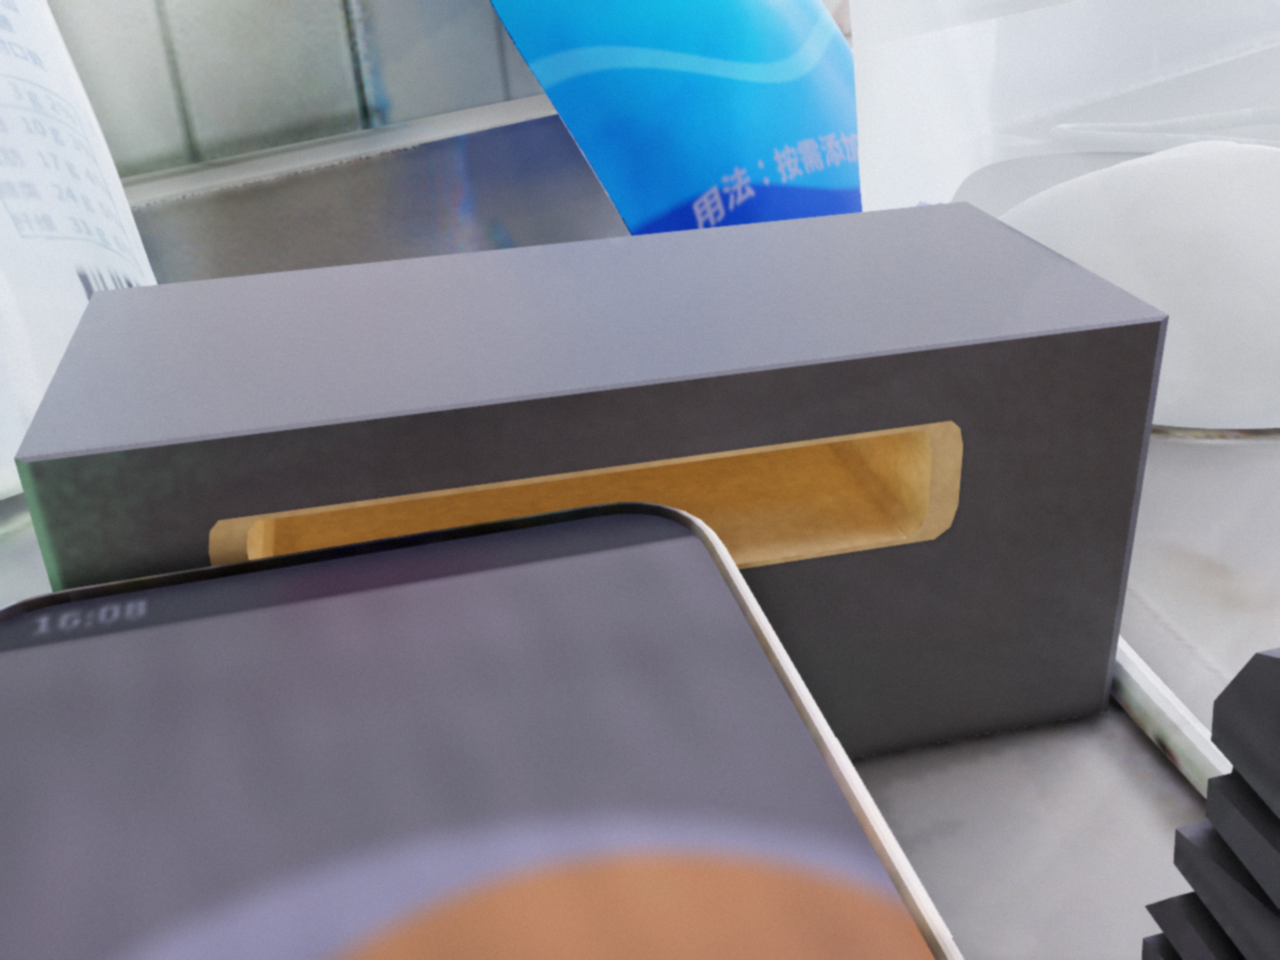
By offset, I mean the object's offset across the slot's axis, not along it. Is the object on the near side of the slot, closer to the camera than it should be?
Yes
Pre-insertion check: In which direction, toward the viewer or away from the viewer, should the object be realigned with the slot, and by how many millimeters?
Away from the viewer, 6.7 mm
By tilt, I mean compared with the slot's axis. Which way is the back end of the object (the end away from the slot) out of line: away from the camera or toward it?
Away from the camera
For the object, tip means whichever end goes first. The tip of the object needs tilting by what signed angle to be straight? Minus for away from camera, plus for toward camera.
-5°
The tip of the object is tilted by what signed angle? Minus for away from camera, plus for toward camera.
+5°
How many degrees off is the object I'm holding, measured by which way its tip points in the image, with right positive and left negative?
-2°
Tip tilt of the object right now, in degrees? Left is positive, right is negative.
+2°
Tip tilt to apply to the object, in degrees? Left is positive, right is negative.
-2°
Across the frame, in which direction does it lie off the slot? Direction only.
left
